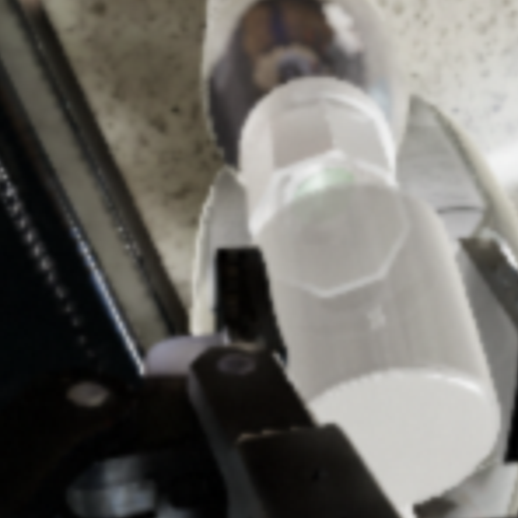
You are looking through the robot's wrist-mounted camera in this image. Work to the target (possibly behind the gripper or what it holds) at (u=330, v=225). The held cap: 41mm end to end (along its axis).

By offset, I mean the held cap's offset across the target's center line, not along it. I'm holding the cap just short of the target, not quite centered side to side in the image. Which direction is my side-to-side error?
Rightward.
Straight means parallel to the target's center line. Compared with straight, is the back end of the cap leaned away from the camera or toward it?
Away from the camera
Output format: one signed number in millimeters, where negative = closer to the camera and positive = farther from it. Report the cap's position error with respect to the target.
2.2
